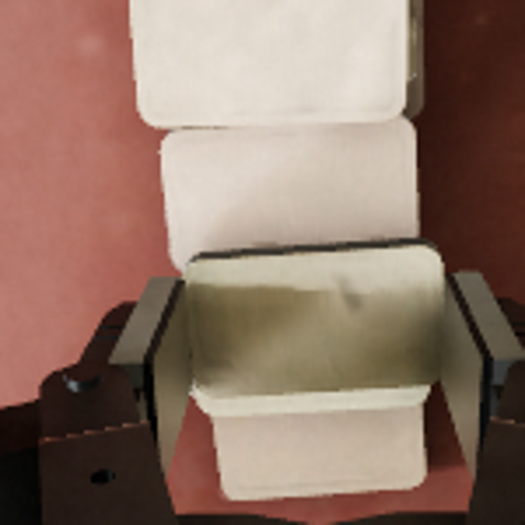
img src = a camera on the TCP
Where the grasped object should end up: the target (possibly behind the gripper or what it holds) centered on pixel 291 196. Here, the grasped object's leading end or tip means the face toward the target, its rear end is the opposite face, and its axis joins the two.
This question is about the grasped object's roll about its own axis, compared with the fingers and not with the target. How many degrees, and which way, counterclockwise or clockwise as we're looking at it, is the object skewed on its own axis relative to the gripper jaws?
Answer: 3 degrees counterclockwise
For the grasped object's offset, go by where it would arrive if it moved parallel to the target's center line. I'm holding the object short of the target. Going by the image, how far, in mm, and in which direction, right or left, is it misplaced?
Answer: 4.7 mm, right
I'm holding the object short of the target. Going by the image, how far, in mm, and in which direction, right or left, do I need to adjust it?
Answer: 4.7 mm, left
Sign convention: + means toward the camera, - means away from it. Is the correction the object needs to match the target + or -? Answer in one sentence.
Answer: The correction is +.
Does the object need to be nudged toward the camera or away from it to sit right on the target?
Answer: Toward it
